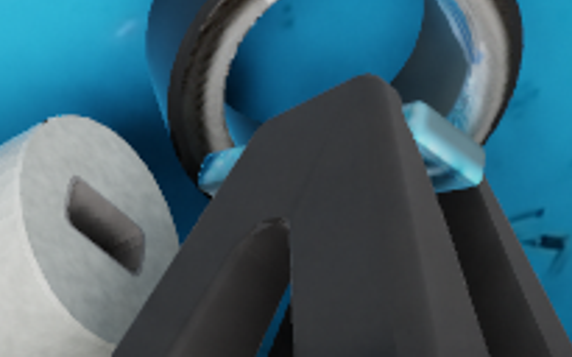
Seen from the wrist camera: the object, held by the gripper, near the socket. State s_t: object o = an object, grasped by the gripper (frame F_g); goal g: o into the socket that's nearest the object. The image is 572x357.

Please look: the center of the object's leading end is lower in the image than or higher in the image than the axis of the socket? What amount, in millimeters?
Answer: Lower, 2.5 mm

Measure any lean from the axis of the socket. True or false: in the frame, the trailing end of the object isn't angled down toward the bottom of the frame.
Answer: False

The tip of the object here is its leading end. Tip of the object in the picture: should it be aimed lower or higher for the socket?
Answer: lower

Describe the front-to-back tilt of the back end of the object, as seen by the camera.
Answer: Leaning toward the camera

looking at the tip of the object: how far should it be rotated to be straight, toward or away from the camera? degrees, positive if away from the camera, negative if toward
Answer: -22°

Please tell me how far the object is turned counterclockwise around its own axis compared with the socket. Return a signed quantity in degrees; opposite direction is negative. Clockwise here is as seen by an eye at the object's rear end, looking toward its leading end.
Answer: 3

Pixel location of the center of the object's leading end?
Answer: (231, 191)

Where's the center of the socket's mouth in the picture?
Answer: (106, 226)

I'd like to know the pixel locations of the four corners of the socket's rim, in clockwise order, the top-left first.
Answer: (74, 174), (143, 231), (137, 277), (65, 220)

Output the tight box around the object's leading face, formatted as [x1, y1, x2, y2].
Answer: [190, 151, 268, 230]

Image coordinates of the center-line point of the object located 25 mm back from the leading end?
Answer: (417, 151)

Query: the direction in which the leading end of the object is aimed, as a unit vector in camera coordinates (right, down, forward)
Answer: [-0.66, 0.30, 0.68]

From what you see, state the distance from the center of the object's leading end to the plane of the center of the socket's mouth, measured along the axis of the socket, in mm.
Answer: 15.5 mm

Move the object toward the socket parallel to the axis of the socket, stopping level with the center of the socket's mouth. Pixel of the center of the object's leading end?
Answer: (114, 248)

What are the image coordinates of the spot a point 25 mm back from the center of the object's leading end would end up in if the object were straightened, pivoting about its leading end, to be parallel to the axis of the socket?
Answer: (444, 85)

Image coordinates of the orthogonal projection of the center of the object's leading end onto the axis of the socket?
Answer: (221, 167)
